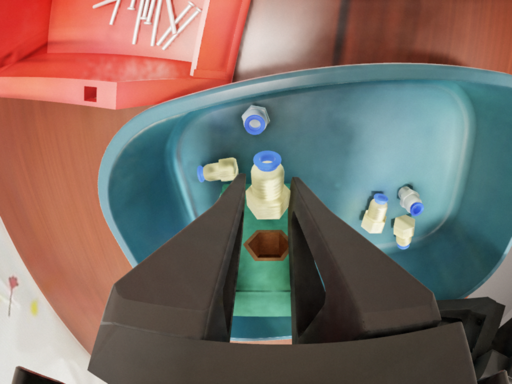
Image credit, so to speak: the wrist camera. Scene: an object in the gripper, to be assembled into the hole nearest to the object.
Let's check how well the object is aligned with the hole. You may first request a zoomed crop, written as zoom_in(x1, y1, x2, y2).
zoom_in(160, 100, 350, 290)
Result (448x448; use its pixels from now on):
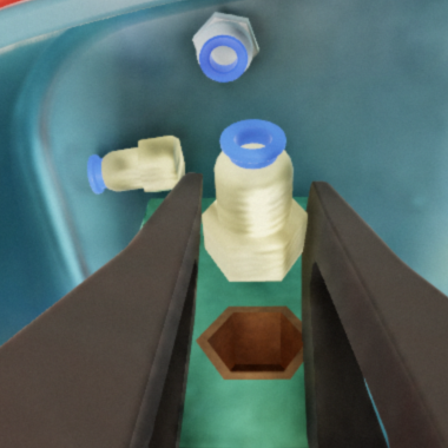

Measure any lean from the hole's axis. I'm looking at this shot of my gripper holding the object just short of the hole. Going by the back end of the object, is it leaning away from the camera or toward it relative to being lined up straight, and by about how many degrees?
Toward the camera, 12°

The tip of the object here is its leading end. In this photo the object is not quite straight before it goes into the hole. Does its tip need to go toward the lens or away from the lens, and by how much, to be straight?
Toward the lens, 12°

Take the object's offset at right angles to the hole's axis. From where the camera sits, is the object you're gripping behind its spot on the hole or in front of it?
Behind

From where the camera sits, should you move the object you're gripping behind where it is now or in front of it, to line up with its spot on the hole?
In front

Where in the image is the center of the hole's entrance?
(257, 340)

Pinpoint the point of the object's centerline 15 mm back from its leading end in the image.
(254, 188)

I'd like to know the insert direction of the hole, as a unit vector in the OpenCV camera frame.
[0.04, 0.86, 0.52]

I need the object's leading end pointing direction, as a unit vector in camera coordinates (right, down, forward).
[0.05, 0.73, 0.68]

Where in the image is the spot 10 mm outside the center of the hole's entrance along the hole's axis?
(256, 302)

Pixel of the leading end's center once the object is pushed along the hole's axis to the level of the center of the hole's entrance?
(256, 328)

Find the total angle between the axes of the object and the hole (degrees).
12
